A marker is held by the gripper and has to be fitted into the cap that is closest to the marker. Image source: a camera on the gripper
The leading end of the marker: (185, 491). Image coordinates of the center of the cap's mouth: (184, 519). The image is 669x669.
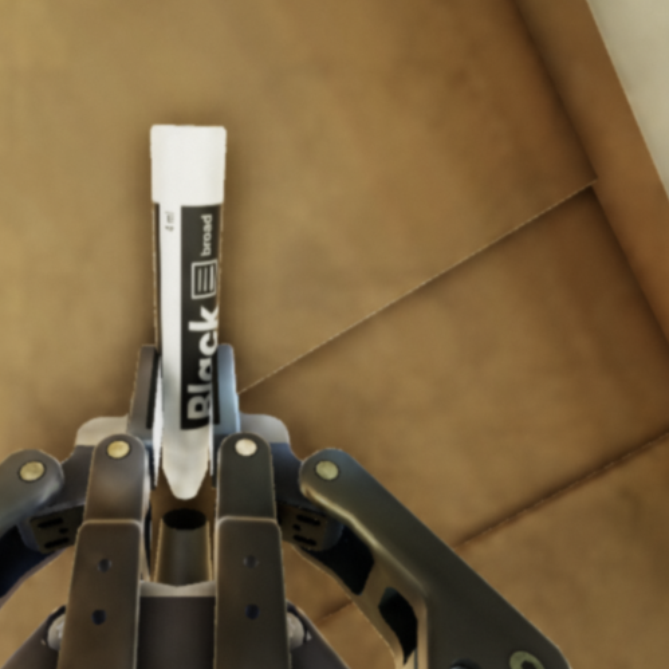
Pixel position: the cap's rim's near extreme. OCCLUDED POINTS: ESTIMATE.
(184, 530)
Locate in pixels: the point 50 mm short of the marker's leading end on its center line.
(186, 350)
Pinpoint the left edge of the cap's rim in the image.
(162, 519)
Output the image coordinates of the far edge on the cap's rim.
(184, 509)
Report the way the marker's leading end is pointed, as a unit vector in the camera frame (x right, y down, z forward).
[-0.02, 0.92, 0.40]
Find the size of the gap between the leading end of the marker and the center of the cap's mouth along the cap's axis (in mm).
8.9 mm
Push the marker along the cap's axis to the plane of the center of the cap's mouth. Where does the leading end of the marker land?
(184, 516)
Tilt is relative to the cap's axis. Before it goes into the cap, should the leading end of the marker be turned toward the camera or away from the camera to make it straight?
toward
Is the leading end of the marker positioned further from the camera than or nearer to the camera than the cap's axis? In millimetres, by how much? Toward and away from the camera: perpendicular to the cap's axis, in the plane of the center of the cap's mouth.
further, 2.1 mm
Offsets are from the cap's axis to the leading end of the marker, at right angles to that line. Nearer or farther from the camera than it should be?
farther
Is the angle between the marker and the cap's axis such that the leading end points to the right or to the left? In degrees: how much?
right, 1 degree
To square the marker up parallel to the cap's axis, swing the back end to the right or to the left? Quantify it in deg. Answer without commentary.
right, 1 degree
